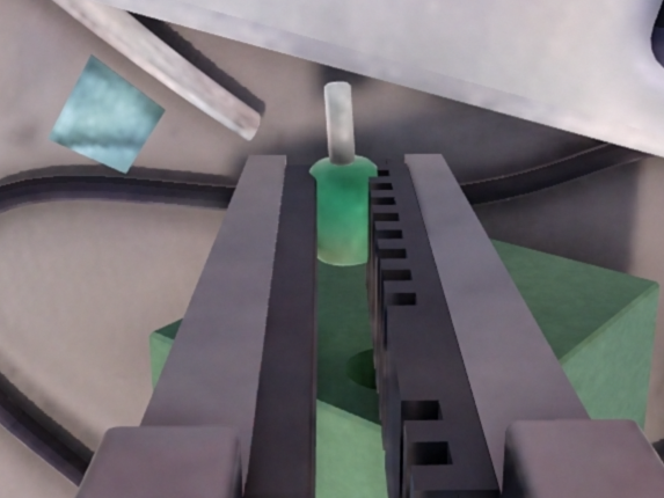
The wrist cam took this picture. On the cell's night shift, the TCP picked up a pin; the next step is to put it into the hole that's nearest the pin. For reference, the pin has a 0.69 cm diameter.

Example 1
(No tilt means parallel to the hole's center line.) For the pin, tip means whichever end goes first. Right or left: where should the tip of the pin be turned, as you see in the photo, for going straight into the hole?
left
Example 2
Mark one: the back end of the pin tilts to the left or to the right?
left
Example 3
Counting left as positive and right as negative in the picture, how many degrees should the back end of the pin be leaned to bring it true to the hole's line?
-3.7°
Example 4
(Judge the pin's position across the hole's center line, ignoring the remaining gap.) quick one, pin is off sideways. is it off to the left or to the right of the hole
to the left
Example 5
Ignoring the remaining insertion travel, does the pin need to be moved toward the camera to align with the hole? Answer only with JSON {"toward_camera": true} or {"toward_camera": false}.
{"toward_camera": true}
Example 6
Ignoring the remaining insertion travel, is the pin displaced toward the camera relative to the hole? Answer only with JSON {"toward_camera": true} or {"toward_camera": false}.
{"toward_camera": false}
